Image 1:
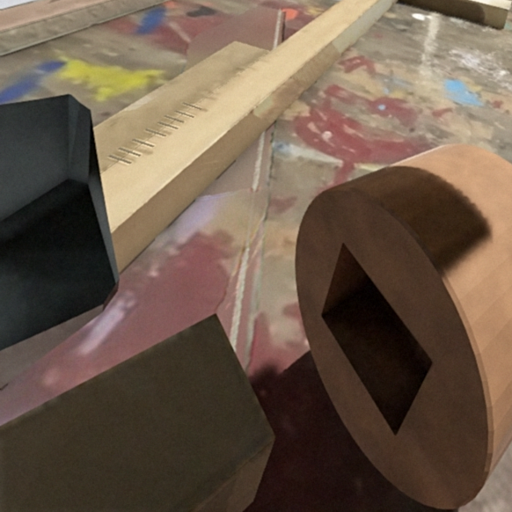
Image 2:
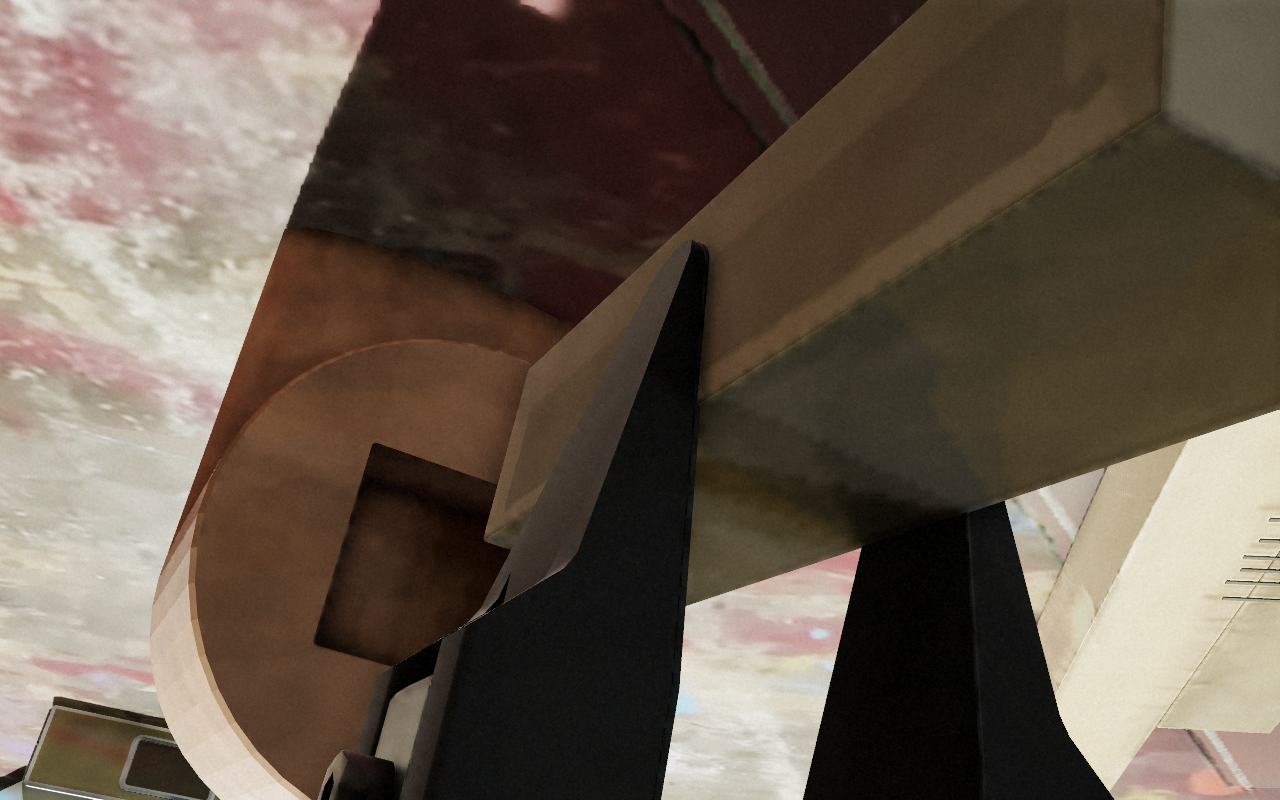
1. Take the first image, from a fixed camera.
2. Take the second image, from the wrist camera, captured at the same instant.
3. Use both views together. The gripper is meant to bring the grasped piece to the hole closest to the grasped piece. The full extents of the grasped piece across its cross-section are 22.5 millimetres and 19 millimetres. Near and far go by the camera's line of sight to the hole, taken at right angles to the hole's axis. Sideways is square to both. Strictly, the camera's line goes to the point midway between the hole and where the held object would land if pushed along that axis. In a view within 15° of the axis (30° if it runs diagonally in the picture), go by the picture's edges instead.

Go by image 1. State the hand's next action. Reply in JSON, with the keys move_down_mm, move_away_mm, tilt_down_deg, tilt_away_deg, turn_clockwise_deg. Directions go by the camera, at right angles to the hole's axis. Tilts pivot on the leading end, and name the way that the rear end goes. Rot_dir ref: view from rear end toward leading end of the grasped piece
{"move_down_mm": 4.3, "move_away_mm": -9.2, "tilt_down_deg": 0, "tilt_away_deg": 3, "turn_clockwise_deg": -1}

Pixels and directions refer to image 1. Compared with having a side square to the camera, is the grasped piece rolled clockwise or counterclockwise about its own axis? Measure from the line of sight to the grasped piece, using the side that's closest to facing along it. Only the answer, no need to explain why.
Counterclockwise
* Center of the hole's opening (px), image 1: [368, 335]
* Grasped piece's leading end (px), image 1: [234, 402]
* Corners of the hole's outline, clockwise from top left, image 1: [342, 241], [433, 362], [395, 436], [320, 315]
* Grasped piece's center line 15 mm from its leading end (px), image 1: [120, 484]
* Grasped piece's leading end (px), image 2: [606, 488]
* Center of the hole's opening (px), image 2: [459, 575]
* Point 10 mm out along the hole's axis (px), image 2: [490, 555]
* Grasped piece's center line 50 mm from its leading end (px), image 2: [896, 317]
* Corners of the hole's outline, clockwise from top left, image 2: [373, 441], [587, 515], [546, 710], [312, 644]
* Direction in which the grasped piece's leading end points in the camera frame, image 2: [-0.42, 0.29, 0.86]
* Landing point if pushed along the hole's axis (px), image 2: [530, 535]
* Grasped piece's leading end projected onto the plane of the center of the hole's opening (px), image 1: [340, 327]

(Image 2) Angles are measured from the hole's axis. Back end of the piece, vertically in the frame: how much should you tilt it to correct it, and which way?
2.2°, up
